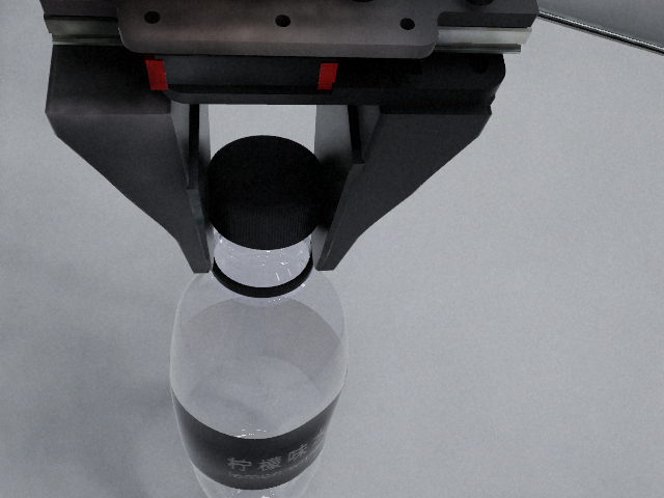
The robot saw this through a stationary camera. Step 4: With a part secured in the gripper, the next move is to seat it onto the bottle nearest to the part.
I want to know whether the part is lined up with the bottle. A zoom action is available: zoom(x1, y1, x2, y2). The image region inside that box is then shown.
zoom(170, 120, 370, 320)
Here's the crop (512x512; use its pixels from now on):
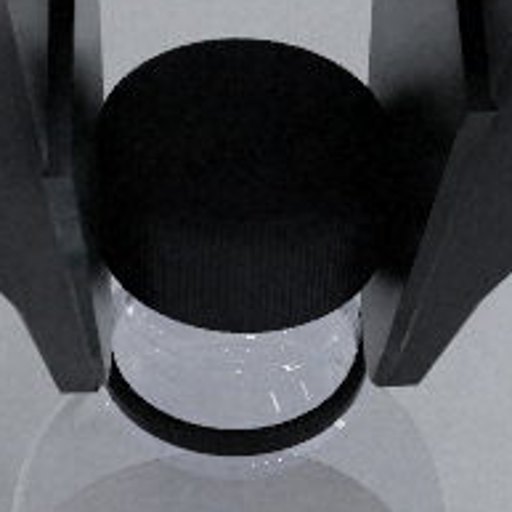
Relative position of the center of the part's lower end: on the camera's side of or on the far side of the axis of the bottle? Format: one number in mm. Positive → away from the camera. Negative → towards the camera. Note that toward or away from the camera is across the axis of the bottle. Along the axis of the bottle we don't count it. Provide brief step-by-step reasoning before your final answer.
Leading end at (242, 228), bottle at (237, 252)
Gap along the axis ≈ 5.4 mm
Pushed straight on, it lands at (241, 265)
Its miss has a component of 12.3 px towards the camera
Scale that way ≈ 6.68 px/mm
Offset = 12.3 / 6.68 = 1.8 mm
Answer: -1.8
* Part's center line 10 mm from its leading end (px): (244, 156)
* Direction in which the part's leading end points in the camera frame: [-0.09, 0.67, 0.73]
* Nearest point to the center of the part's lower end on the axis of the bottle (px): (238, 215)
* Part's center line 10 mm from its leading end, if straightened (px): (244, 156)
